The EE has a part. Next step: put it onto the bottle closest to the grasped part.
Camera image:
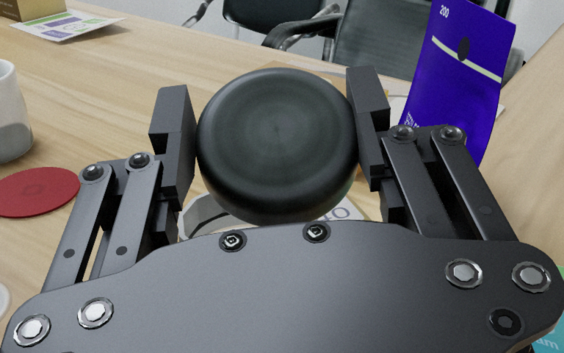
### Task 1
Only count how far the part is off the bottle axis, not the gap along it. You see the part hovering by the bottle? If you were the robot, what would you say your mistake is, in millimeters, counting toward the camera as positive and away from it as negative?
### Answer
-1.7 mm
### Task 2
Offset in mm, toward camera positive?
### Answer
-1.7 mm
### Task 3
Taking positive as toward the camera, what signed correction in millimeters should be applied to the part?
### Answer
+1.7 mm
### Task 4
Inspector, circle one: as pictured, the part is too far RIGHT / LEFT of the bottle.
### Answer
Right
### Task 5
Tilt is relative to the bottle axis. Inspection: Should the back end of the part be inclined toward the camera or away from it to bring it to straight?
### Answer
The back end should be inclined 32° away from the camera.
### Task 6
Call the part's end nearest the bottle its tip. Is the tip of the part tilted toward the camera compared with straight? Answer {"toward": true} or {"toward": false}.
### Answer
{"toward": false}
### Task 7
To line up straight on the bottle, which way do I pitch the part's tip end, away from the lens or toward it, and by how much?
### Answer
Toward the lens, 32°
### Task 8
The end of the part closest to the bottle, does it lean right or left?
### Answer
It leans right.
